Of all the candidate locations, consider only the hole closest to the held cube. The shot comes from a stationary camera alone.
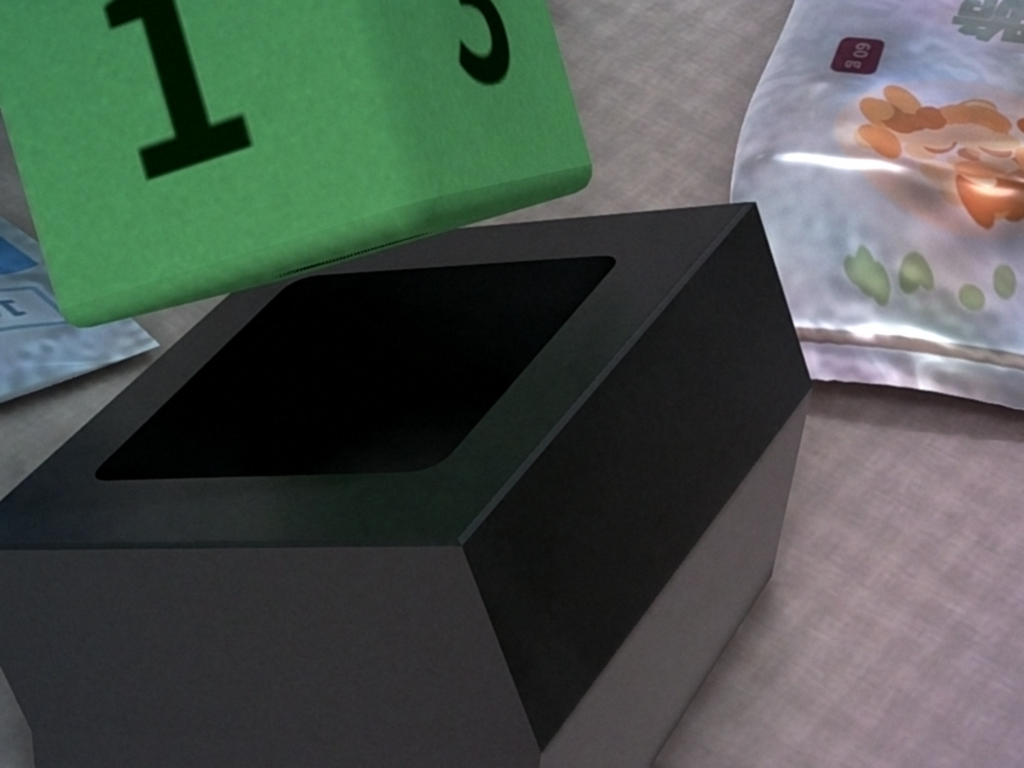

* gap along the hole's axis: 19.7 mm
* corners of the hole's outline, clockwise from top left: (75, 481), (296, 277), (634, 249), (434, 471)
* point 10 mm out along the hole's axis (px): (338, 313)
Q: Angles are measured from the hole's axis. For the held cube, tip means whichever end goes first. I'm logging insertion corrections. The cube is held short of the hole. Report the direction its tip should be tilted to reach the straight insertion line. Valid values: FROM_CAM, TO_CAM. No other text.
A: FROM_CAM
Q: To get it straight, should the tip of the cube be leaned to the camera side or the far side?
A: Lean it 21° to the far side.
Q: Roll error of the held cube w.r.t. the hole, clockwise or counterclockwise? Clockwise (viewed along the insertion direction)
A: counterclockwise
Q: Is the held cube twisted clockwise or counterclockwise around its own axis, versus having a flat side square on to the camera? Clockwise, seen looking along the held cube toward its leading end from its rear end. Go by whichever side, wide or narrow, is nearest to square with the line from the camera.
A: clockwise
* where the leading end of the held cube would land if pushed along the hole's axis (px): (378, 358)
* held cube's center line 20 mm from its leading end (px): (307, 145)
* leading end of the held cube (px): (340, 258)
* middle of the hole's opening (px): (358, 364)
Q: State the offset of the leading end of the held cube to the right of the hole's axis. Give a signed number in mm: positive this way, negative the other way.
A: 3.6
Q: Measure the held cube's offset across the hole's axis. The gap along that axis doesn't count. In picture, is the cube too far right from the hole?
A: Yes
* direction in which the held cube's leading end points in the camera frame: [0.27, 0.96, 0.04]
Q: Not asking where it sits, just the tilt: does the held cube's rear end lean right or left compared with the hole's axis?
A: right
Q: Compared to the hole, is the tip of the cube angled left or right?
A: Left.
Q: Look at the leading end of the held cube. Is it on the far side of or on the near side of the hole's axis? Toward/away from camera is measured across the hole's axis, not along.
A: near side
